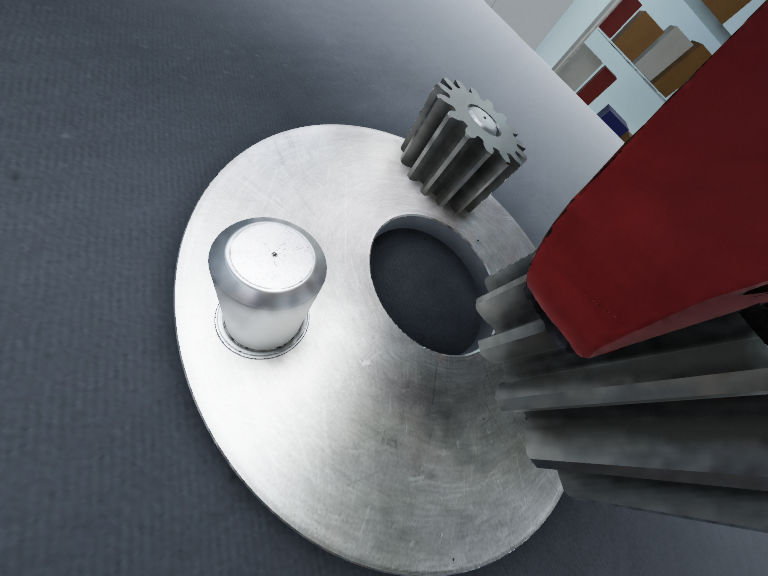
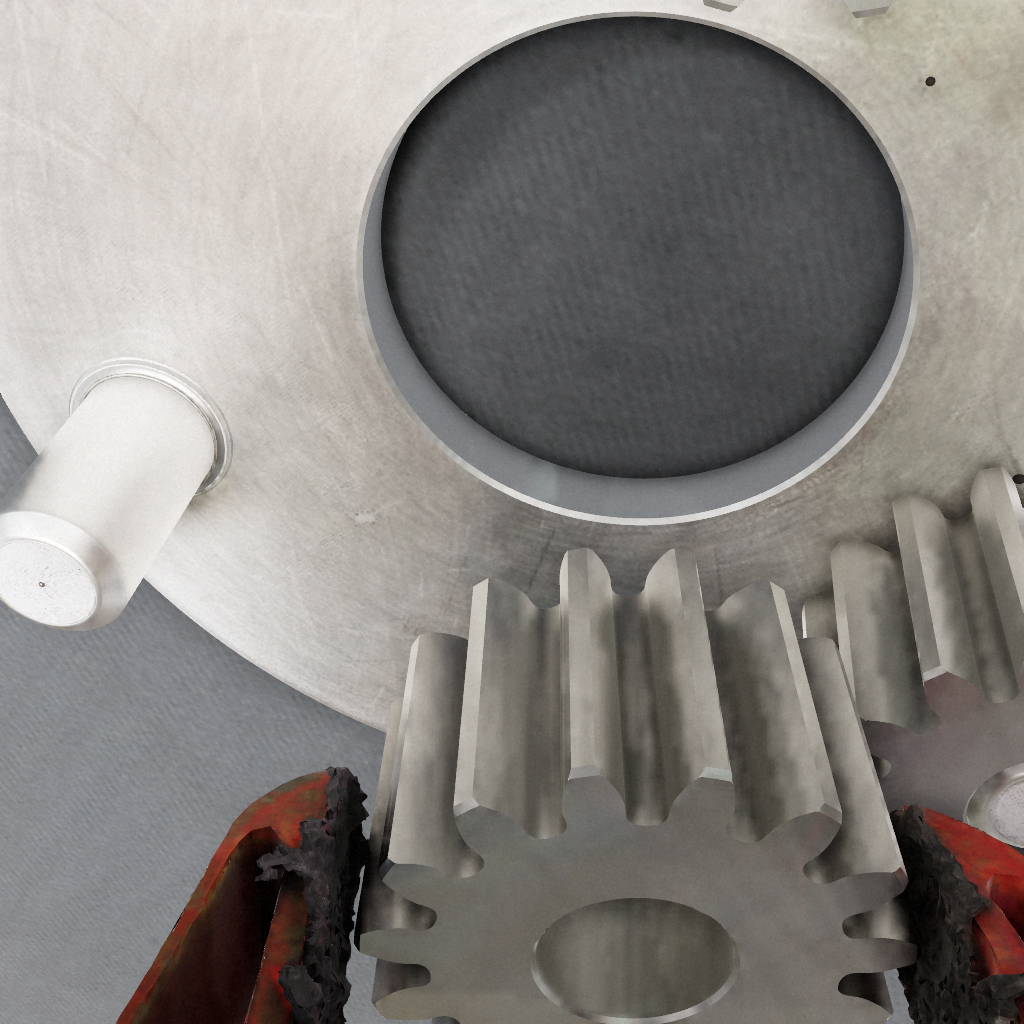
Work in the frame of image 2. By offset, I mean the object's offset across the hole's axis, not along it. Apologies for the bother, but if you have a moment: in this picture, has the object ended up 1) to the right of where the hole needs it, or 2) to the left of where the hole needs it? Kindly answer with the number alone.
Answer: 1

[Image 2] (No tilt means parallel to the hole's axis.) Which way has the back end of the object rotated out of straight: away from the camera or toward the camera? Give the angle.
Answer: Toward the camera, 3°

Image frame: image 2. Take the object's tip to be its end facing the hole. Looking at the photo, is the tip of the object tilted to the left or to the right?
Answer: To the left.

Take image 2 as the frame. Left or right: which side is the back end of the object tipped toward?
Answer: Right

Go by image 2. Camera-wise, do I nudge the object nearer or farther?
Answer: nearer

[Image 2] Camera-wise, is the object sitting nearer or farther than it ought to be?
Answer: farther
